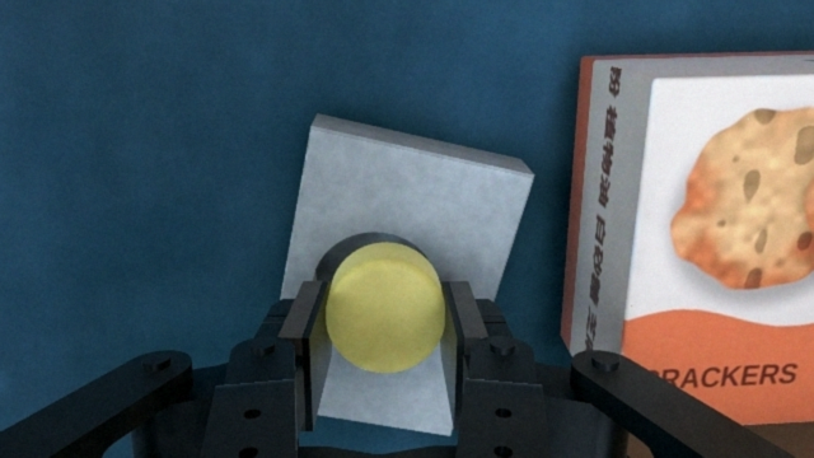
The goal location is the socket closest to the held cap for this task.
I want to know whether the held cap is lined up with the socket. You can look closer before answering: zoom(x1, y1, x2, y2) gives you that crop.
zoom(260, 100, 510, 350)
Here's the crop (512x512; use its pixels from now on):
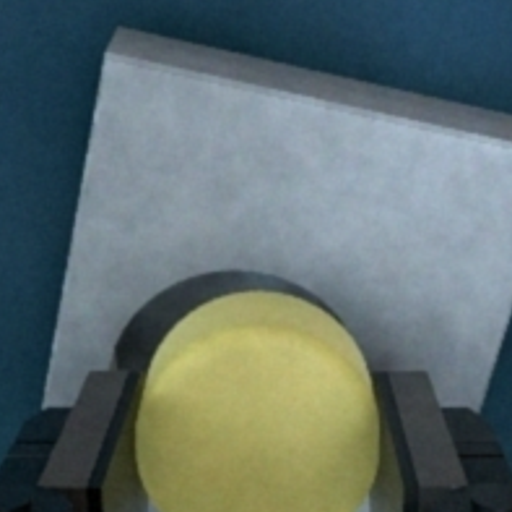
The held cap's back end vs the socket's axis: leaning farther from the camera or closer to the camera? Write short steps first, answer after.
Leading end at [258, 401]
10 mm back along its center line: [258, 426]
If it were straight, that would be at [259, 438]
The difference has a component of 11.4 px closer to the camera
At about 6.89 px/mm, that's 11.4 / 6.89 = 1.7 mm
Its back end leans asin(1.7 / 10) = 10° that way, so its leading end points farther from the camera
Final answer: closer
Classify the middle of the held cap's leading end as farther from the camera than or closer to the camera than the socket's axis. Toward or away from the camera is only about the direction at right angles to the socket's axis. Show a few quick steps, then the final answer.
Leading end at [258, 401], socket at [235, 388]
Gap along the axis ≈ 5.6 mm
Pushed straight in, it lands at [258, 382]
Its miss has a component of 5.3 px closer to the camera
Scale that way ≈ 6.39 px/mm
Offset = 5.3 / 6.39 = 0.8 mm
Final answer: closer
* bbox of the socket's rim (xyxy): [108, 270, 361, 497]
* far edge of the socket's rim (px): [236, 498]
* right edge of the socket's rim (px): [362, 386]
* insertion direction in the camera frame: [-0.05, -0.37, 0.93]
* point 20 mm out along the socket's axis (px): [234, 462]
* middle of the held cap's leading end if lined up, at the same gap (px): [235, 407]
